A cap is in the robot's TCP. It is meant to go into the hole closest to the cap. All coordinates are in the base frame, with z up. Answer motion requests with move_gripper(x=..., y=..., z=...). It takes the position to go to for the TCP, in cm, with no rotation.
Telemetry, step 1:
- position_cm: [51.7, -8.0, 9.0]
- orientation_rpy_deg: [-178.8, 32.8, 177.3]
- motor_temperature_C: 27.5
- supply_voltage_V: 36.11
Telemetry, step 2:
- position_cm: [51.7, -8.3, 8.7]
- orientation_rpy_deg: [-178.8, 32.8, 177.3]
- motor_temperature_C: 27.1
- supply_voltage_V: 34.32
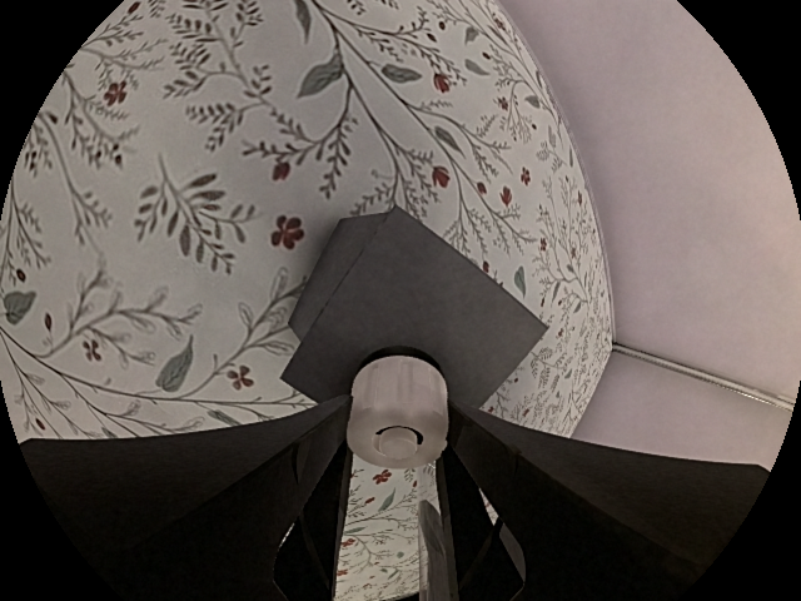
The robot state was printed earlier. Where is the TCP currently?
[51.7, -8.3, 8.7]
